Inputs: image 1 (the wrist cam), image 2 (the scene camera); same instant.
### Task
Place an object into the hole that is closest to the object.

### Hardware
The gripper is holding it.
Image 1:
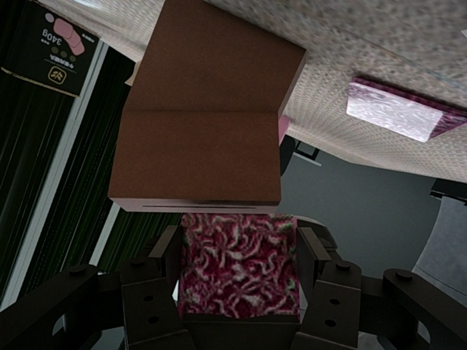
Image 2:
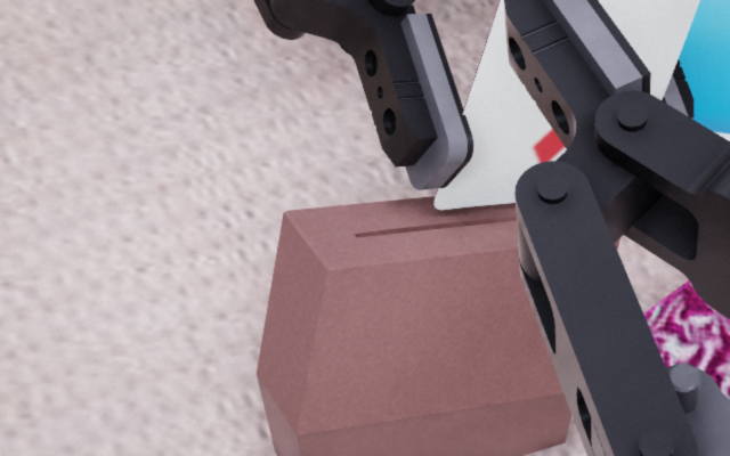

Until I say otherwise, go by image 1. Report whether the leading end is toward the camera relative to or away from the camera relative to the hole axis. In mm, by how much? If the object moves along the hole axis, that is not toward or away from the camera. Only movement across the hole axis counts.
toward, 3.2 mm

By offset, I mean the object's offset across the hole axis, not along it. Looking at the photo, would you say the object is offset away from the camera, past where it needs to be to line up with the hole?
No

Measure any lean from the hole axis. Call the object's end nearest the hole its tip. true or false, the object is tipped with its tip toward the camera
true

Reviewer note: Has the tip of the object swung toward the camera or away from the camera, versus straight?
The tip has swung 7° toward the camera.

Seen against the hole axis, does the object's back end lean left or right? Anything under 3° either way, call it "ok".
ok

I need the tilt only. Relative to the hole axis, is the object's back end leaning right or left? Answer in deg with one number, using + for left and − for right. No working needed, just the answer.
-1

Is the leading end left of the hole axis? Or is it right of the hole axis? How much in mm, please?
right, 20.2 mm
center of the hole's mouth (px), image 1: (199, 207)
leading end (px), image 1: (239, 213)
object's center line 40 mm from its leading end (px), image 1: (238, 299)
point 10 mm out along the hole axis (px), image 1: (197, 226)
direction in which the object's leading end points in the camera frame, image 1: [0.02, -0.97, 0.24]
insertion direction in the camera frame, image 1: [0.02, -0.93, 0.36]
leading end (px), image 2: (530, 200)
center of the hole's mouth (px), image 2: (460, 224)
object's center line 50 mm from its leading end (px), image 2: (590, 33)
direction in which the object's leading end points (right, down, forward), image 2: [-0.22, 0.77, 0.59]
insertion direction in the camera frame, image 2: [-0.17, 0.85, 0.51]
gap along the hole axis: 3.4 mm
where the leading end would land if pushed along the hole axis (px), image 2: (527, 212)
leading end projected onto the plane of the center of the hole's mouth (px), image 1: (239, 206)

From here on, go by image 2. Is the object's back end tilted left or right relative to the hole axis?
right

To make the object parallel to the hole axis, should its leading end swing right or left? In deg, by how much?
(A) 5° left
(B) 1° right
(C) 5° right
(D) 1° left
C
